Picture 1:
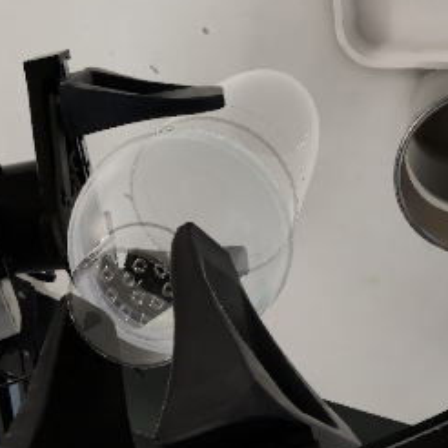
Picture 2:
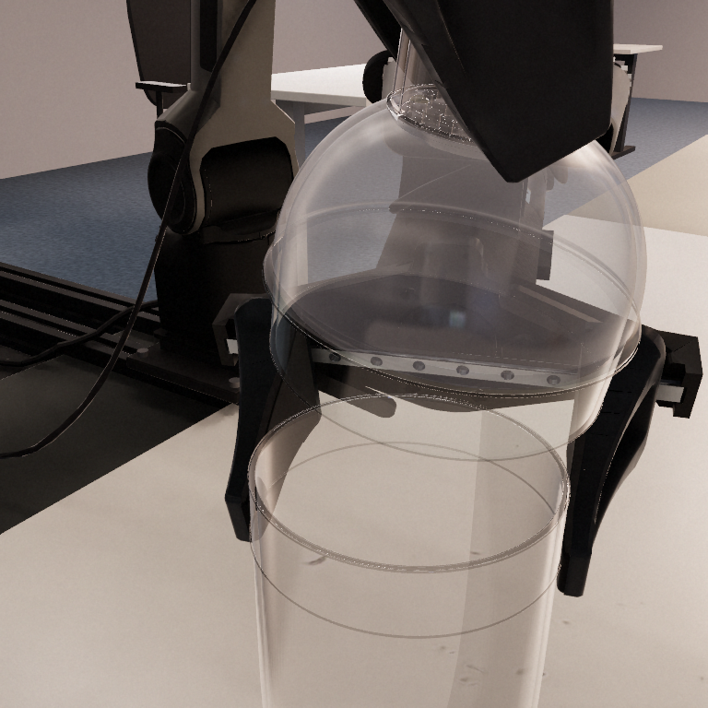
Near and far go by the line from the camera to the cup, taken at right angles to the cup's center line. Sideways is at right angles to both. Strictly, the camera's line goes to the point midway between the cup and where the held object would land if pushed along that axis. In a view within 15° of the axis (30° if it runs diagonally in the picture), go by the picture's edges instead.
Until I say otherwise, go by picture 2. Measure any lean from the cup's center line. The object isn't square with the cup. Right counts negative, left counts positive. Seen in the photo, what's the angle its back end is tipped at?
-8°

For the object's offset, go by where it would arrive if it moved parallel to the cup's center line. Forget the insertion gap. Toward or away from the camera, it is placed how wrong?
Too much toward the camera

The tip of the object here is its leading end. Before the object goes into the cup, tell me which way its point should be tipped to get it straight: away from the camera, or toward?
Toward

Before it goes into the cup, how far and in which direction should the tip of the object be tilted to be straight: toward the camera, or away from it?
8° toward the camera

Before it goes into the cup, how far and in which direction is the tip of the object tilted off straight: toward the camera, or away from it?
8° away from the camera

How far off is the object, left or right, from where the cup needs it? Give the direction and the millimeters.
6.0 mm right
